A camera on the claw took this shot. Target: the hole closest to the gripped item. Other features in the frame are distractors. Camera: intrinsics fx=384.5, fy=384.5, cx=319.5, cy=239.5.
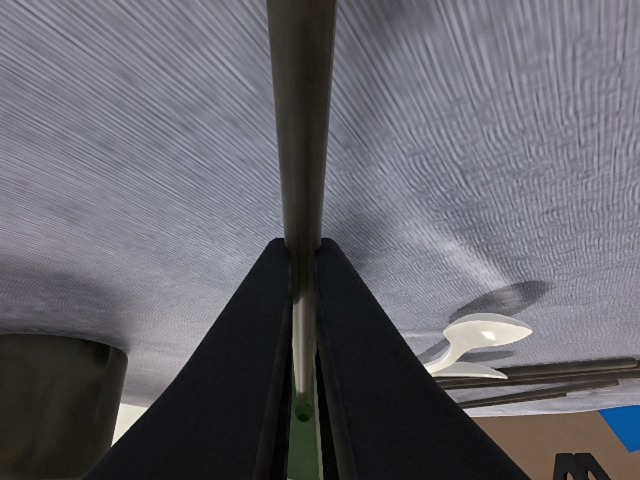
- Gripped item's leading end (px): [303, 397]
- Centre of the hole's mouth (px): [303, 411]
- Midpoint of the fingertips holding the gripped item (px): [302, 266]
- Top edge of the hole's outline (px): [304, 402]
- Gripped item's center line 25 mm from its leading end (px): [303, 374]
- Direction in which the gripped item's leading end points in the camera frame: [-0.03, 0.59, 0.81]
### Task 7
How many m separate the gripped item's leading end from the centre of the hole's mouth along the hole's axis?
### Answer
Can't tell exactly from nearly end-on: probably 0.0000 to 0.0090 m. A side view would settle it.
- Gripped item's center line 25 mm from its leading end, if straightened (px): [304, 383]
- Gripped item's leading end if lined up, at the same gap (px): [304, 411]
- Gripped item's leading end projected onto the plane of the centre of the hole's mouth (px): [303, 398]
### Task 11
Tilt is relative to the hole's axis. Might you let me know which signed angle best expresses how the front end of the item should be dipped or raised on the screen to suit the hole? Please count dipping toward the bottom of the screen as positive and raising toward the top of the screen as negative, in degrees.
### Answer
-6°
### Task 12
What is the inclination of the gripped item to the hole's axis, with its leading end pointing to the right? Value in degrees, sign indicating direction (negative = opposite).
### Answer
1
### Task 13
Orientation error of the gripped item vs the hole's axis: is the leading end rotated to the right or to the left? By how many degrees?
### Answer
1° right
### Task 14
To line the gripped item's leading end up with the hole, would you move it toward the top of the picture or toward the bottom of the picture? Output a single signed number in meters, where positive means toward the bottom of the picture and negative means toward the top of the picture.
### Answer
0.0043
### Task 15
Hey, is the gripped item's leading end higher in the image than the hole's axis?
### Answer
Yes
